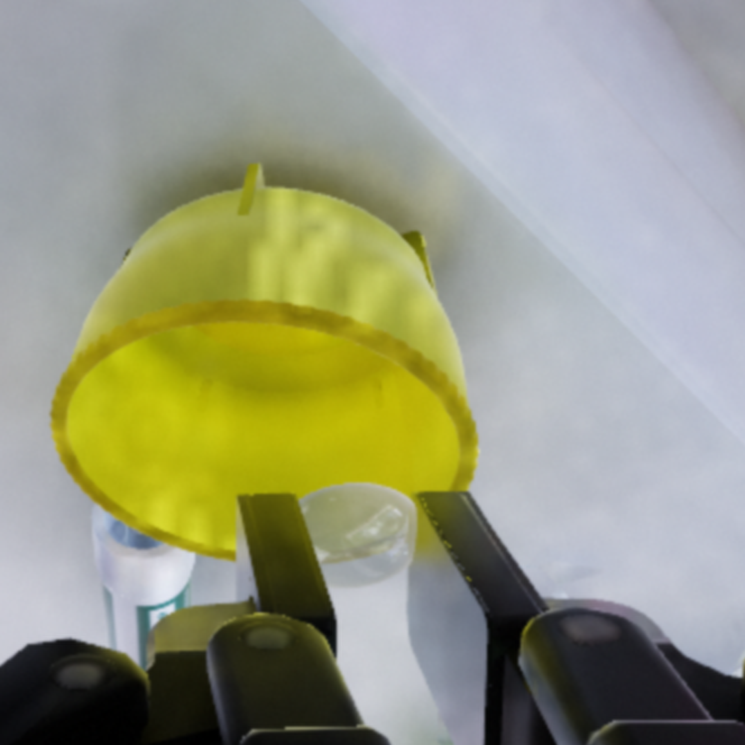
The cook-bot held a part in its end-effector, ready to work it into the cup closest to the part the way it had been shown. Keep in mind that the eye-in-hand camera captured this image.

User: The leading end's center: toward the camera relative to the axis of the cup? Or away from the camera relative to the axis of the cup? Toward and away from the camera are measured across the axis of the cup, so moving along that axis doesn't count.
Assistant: Toward
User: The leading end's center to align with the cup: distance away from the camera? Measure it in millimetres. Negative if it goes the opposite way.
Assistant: 3
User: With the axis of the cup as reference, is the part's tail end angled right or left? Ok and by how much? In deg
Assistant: Right, 10°
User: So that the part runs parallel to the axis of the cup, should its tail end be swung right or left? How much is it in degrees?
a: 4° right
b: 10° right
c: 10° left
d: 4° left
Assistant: c
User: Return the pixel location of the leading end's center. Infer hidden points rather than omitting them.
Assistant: x=347, y=518
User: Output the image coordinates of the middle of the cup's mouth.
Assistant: x=257, y=454
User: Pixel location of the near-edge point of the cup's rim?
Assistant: x=262, y=324
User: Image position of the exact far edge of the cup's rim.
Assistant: x=253, y=558
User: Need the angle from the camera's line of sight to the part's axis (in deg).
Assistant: 56°
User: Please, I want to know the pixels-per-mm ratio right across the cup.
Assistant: 7.3
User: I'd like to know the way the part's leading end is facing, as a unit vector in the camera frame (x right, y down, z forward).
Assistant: [0.00, -0.76, 0.65]
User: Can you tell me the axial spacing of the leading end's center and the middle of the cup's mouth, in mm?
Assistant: 11 mm
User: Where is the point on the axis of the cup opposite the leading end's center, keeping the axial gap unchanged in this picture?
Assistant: x=250, y=520
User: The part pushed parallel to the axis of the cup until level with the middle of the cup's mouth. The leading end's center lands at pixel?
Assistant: x=350, y=451
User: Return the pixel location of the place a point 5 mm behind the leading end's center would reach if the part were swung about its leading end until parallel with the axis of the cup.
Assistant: x=345, y=551
